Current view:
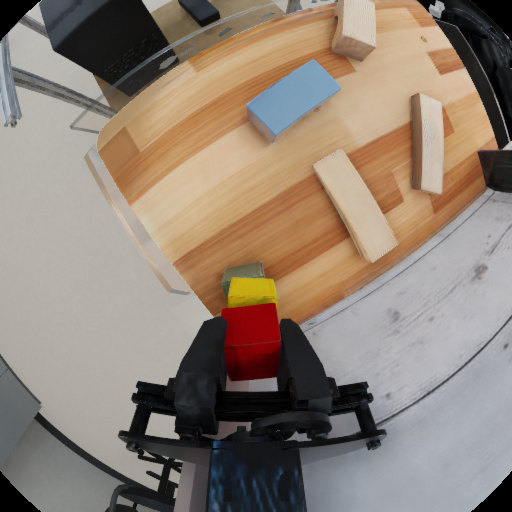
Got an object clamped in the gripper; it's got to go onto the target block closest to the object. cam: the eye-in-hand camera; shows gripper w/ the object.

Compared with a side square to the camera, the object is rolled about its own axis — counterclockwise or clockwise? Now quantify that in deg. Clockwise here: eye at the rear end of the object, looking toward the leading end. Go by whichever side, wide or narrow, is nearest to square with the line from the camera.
8° counterclockwise
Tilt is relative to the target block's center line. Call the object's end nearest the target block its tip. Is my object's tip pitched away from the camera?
No.
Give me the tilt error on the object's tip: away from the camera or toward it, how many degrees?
Toward the camera, 8°
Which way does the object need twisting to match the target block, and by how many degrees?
Clockwise, 11°
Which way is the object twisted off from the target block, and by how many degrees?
Counterclockwise, 11°
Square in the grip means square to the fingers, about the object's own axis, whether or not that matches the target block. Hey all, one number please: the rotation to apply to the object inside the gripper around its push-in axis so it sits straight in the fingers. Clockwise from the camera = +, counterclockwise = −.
10°
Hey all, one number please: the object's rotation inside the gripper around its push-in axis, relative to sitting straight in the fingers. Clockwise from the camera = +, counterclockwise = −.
-10°
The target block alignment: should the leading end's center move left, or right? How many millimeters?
0.0 mm
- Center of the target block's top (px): (252,318)
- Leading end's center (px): (252,324)
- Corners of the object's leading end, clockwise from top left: (221,308), (275,301), (279,338), (231,343)
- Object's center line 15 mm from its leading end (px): (252,343)
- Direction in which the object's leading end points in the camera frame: [-0.02, -0.42, 0.91]
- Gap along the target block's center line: 6.1 mm
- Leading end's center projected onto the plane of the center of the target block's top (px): (252,318)
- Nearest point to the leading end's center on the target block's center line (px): (252,323)
